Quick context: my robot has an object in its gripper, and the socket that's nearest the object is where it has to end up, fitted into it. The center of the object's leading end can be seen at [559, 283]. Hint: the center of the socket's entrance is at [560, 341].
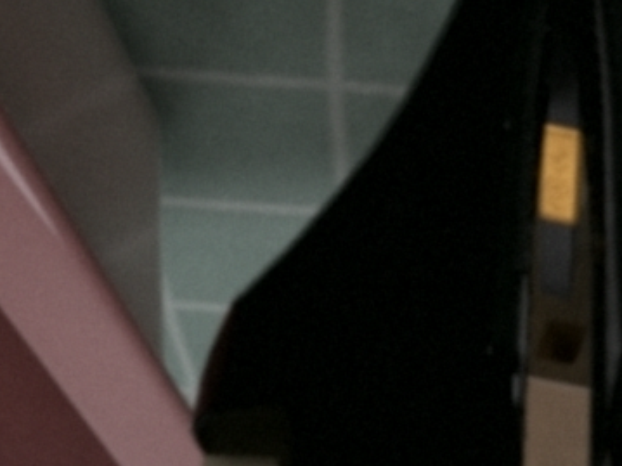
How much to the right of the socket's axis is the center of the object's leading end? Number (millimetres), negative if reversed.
1.2
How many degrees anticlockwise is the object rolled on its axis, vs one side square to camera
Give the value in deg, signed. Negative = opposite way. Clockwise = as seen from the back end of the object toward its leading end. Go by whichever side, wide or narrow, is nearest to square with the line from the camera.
-13
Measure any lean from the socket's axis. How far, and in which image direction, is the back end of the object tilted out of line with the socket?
7° to the right
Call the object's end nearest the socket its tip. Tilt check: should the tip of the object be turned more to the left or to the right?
right
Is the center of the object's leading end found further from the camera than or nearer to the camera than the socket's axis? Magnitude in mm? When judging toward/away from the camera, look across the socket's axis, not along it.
5.1 mm further
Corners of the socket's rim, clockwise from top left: [547, 318], [588, 325], [574, 366], [532, 357]
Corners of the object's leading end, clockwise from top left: [547, 264], [581, 271], [571, 303], [536, 295]
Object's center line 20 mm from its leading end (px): [563, 195]
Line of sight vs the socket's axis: 35°
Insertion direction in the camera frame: [0.08, 0.68, 0.73]
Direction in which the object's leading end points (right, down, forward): [-0.05, 0.70, 0.71]
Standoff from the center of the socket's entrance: 8.0 mm
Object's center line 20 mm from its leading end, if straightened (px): [545, 197]
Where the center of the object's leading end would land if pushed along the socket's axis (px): [563, 314]
